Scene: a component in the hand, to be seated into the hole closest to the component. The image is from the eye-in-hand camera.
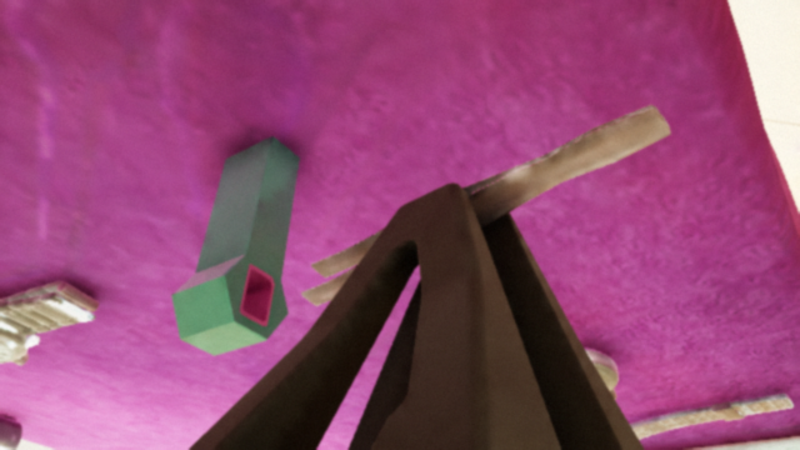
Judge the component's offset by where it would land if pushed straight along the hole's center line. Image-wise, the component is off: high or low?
Low
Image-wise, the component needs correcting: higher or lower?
Higher
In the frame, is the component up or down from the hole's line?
It's down from the line in the frame.
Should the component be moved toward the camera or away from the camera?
away from the camera
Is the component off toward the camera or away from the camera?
toward the camera
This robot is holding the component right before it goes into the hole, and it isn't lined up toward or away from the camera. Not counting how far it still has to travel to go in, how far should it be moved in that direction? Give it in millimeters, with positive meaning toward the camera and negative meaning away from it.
-3.1 mm
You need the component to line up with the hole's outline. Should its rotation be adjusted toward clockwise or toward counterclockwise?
It should be adjusted toward counterclockwise.
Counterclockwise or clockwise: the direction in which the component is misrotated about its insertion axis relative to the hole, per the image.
clockwise
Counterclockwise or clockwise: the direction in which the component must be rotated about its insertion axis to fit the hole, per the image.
counterclockwise
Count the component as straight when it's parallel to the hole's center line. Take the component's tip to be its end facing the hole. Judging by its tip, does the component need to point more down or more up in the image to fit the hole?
up
